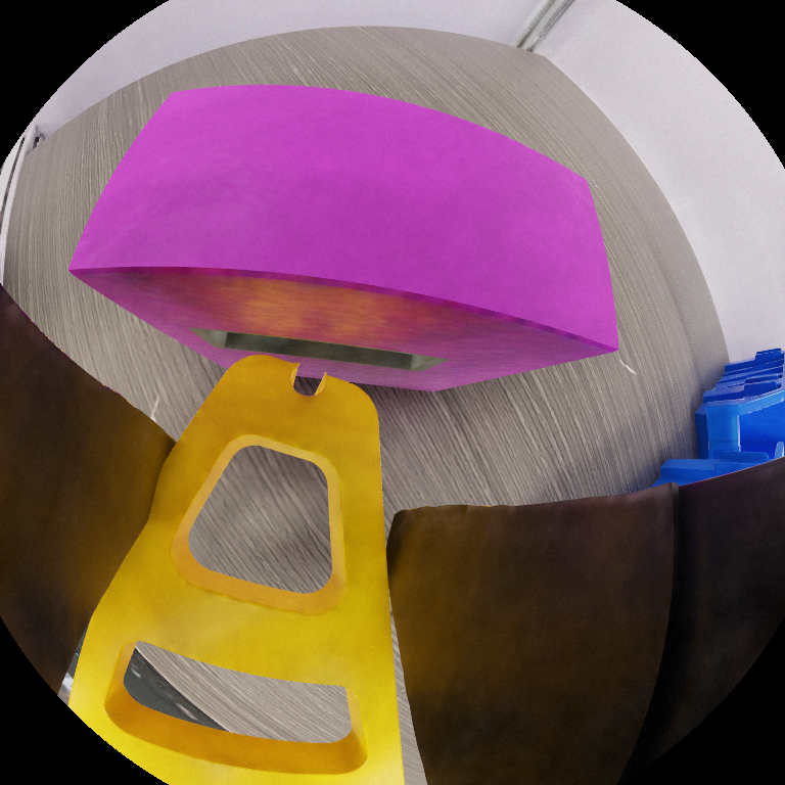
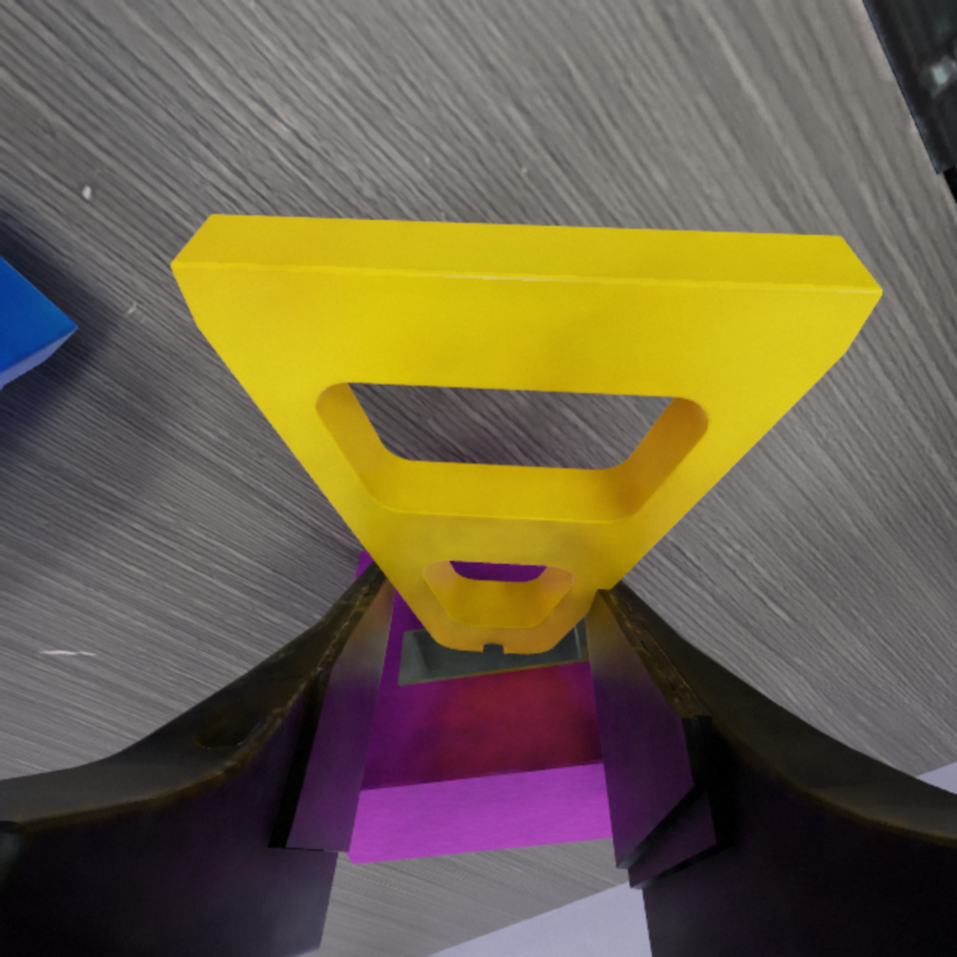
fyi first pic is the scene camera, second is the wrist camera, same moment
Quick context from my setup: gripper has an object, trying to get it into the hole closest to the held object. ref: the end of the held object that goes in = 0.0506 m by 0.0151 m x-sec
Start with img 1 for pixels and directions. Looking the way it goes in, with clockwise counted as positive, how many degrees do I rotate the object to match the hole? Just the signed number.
-6
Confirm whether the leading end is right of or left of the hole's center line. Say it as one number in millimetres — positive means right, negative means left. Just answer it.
-1.5
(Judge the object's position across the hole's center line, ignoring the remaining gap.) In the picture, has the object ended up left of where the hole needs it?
Yes
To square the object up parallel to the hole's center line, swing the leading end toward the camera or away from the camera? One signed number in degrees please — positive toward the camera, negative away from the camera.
+15
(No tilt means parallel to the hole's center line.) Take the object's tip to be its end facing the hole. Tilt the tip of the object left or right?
Left
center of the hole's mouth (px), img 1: (317, 350)
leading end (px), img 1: (308, 378)
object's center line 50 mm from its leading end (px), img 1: (255, 582)
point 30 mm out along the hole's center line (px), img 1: (305, 471)
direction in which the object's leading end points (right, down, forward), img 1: [0.19, -0.90, 0.39]
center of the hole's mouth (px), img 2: (493, 644)
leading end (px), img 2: (494, 630)
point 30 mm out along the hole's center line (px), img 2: (476, 579)
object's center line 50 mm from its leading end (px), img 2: (500, 542)
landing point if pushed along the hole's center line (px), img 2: (497, 644)
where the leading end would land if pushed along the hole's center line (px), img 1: (311, 350)
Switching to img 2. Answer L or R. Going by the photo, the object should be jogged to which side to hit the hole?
L
